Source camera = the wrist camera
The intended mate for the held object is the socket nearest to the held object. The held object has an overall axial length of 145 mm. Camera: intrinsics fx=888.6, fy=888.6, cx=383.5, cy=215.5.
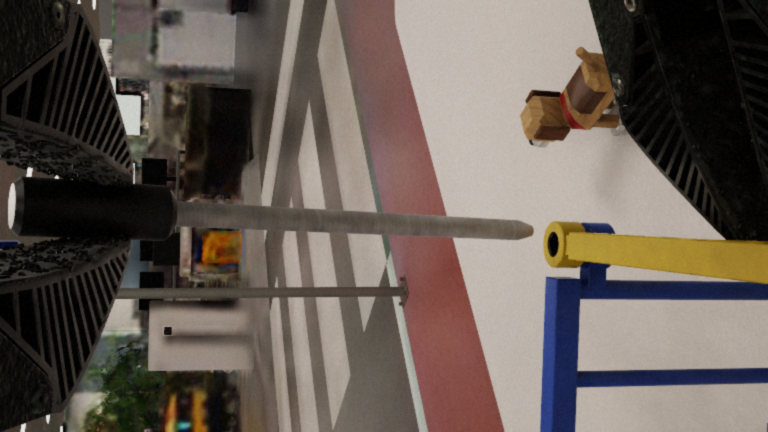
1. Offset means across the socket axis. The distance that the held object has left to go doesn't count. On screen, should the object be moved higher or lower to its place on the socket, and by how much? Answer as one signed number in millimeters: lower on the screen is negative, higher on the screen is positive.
-3.9 mm
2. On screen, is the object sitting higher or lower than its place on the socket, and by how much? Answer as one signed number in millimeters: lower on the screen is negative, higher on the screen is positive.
+3.9 mm
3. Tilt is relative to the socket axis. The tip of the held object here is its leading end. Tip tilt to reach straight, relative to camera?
16° toward the camera.
